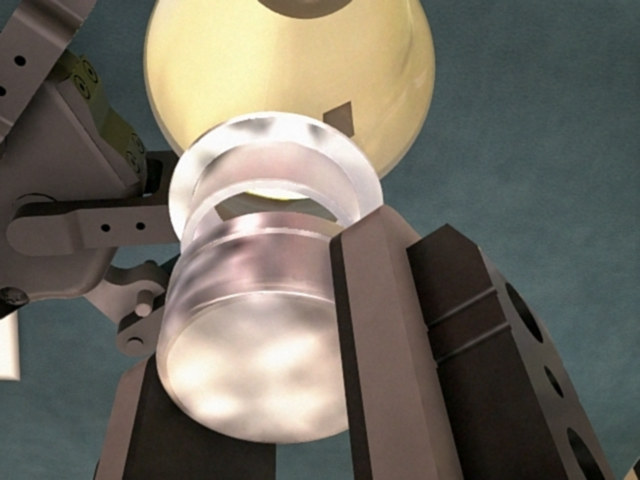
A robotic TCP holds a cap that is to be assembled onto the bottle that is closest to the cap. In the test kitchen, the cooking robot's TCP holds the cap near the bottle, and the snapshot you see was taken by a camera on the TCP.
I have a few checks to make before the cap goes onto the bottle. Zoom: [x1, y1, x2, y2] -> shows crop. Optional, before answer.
[100, 70, 480, 450]
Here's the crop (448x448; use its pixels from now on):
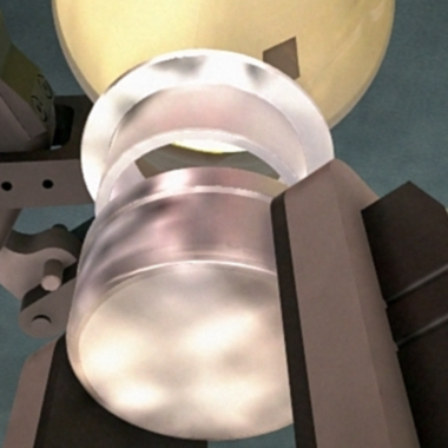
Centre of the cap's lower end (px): (213, 271)
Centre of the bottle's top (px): (202, 222)
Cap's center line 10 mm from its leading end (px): (210, 342)
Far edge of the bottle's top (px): (197, 300)
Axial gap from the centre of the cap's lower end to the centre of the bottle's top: 7.6 mm
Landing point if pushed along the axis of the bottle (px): (216, 227)
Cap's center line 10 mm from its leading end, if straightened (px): (209, 340)
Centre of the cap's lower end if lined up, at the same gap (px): (198, 266)
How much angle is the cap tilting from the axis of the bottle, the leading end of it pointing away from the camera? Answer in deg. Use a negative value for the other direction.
-1
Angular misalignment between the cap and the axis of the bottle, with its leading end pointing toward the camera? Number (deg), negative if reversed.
1
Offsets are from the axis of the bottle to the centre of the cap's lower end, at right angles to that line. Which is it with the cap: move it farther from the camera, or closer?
Move it closer to the camera, 0.6 mm.
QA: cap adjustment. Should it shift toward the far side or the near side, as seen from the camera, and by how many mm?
Near side, 0.6 mm
